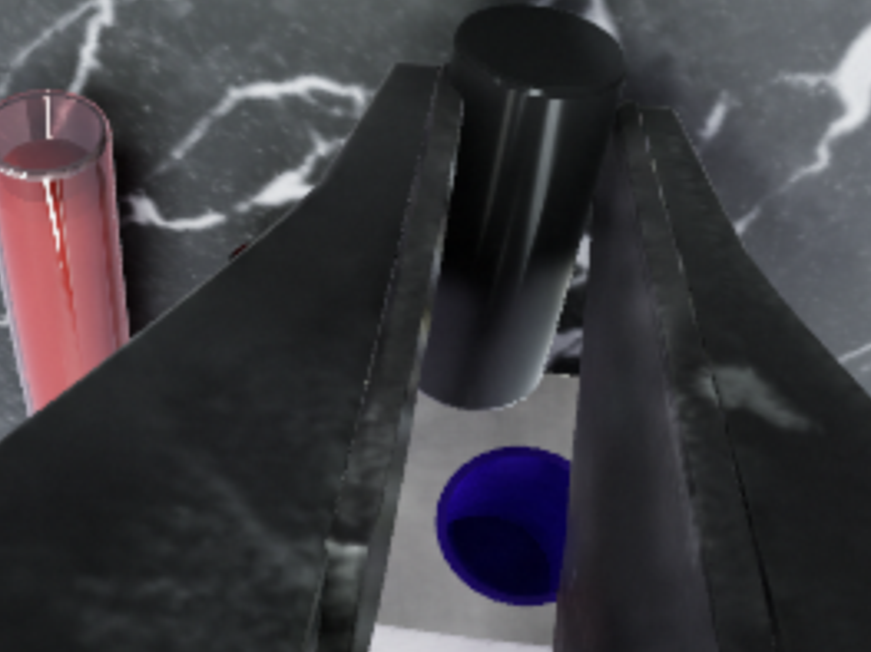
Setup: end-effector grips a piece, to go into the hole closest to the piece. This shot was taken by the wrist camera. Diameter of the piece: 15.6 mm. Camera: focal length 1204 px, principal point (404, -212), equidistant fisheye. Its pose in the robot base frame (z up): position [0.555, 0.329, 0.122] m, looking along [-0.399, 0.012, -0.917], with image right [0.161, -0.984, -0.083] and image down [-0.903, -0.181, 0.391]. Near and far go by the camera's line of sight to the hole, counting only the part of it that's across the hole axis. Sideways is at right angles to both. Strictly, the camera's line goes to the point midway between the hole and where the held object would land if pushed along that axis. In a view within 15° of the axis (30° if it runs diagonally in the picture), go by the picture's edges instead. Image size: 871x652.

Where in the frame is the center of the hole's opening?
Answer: (523, 524)
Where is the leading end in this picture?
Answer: (468, 360)
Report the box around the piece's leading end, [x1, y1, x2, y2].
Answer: [394, 310, 541, 414]
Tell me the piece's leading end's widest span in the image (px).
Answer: 149 px
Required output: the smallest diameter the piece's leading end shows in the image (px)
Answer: 101 px
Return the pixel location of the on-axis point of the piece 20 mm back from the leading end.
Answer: (503, 216)
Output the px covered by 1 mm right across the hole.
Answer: 8.5
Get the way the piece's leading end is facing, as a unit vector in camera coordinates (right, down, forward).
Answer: [-0.14, 0.94, 0.31]
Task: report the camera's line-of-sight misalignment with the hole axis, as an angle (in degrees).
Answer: 22.0 deg
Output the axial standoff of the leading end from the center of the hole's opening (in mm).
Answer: 20.8 mm
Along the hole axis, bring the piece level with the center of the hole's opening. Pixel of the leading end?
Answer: (436, 432)
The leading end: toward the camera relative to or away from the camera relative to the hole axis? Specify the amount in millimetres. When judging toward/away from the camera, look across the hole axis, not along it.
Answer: away, 5.5 mm
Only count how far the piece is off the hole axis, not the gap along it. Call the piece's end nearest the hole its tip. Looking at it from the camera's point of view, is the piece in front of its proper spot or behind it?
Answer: behind
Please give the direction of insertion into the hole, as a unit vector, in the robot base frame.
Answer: [-0.97, 0.00, -0.23]
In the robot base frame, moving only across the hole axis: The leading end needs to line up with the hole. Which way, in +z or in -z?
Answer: +z
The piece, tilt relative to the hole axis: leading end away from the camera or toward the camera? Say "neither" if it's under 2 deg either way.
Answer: toward
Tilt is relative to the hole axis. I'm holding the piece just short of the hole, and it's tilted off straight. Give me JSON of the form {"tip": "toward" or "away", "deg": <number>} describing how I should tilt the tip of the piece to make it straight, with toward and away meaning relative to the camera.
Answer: {"tip": "away", "deg": 16.8}
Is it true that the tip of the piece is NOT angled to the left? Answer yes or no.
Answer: yes
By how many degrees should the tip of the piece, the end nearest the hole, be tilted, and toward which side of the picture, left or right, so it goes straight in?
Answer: 8.5° to the left
